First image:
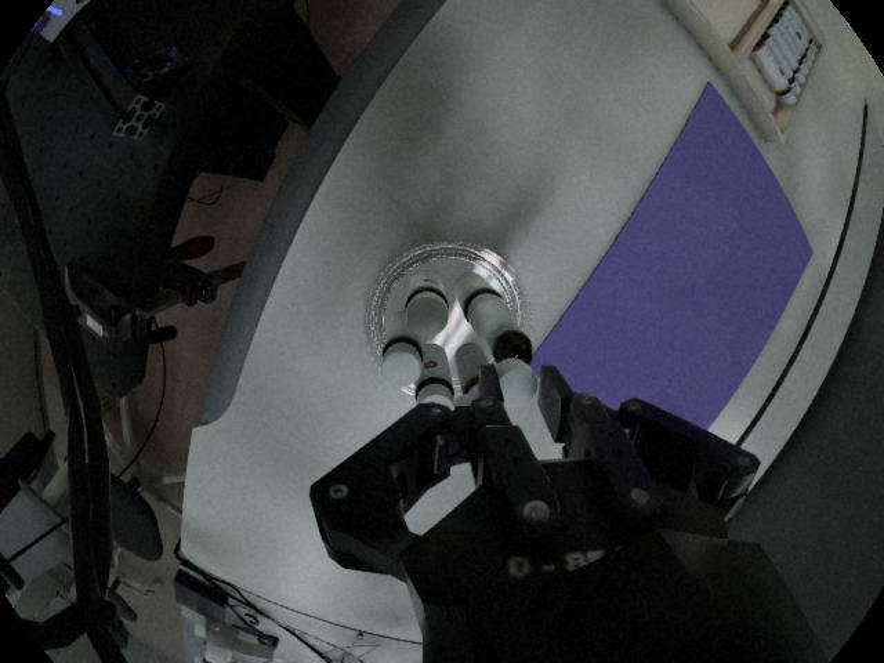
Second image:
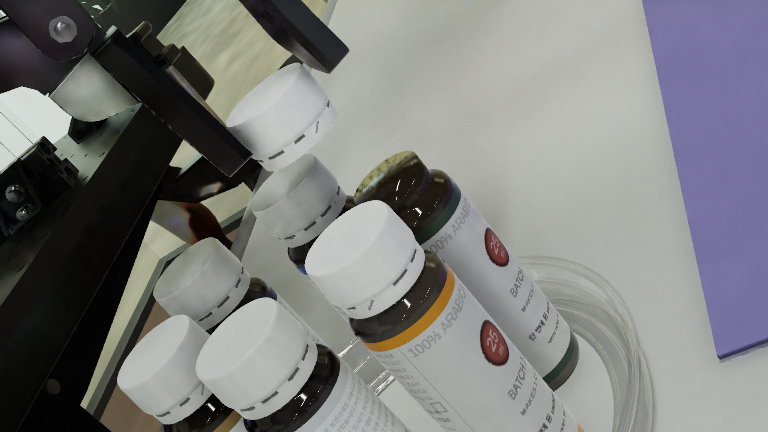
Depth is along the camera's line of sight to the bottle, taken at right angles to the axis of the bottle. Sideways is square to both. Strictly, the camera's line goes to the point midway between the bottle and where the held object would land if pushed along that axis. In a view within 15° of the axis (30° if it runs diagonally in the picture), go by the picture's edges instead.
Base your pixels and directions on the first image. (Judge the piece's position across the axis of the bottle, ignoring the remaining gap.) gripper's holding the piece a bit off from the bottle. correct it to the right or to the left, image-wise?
to the right
